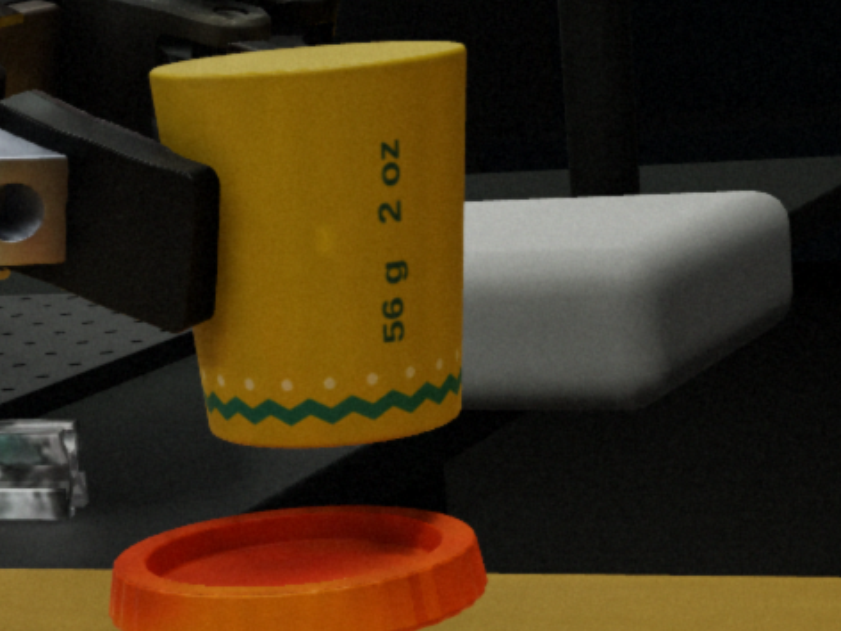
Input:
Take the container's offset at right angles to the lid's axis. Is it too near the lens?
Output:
No
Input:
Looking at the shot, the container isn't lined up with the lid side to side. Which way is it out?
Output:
Right
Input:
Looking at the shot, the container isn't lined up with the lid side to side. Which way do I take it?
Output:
Left
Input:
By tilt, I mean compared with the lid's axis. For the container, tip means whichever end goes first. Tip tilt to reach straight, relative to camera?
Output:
1.6° toward the camera.
